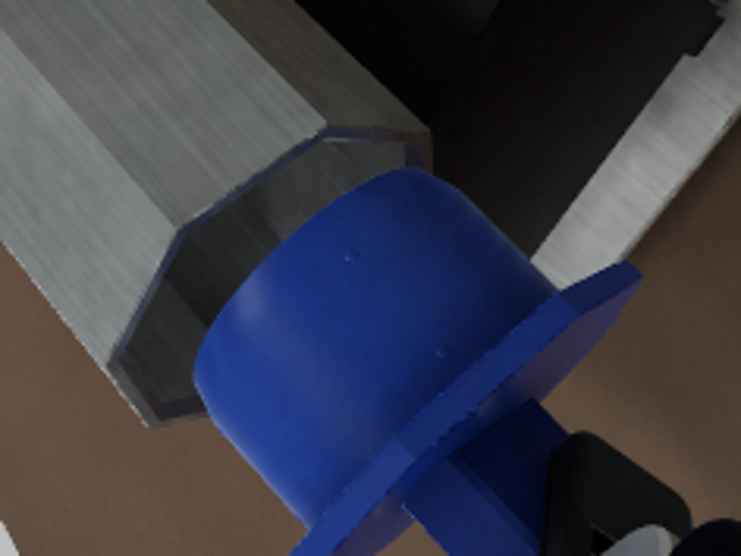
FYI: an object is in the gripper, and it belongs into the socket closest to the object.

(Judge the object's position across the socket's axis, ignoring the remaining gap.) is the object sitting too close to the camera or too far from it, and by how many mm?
too close to the camera, 3.9 mm

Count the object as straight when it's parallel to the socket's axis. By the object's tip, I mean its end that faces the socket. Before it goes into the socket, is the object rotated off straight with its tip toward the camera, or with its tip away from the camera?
It's rotated with its tip toward the camera.

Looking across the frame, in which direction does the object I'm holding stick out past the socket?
To the right.

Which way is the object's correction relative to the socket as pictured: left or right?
Left
